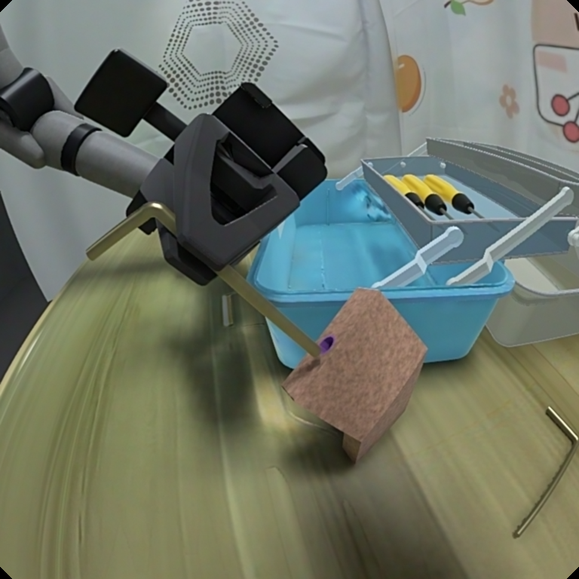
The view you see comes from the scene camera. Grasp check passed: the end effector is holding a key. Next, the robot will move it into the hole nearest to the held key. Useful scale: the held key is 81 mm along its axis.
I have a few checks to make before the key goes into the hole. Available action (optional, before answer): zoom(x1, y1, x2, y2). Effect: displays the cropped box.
zoom(240, 290, 350, 400)
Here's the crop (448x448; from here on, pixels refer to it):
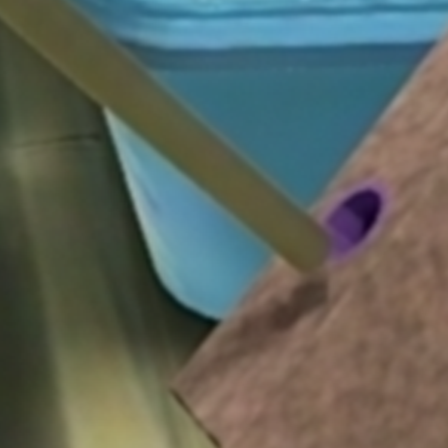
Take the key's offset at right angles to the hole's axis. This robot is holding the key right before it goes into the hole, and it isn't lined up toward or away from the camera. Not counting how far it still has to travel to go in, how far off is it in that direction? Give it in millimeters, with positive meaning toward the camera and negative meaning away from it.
+5 mm
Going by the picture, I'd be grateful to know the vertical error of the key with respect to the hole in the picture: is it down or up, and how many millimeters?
Down, 4 mm
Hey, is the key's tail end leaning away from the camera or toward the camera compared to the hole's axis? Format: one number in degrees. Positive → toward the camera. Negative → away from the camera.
1
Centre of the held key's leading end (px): (315, 252)
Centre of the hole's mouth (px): (351, 221)
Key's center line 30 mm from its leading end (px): (55, 31)
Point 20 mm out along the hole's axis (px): (196, 88)
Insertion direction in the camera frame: [0.70, 0.64, 0.32]
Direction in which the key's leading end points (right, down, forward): [0.69, 0.64, 0.33]
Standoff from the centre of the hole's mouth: 0.004 m
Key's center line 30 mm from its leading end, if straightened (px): (53, 32)
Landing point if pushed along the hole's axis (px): (342, 275)
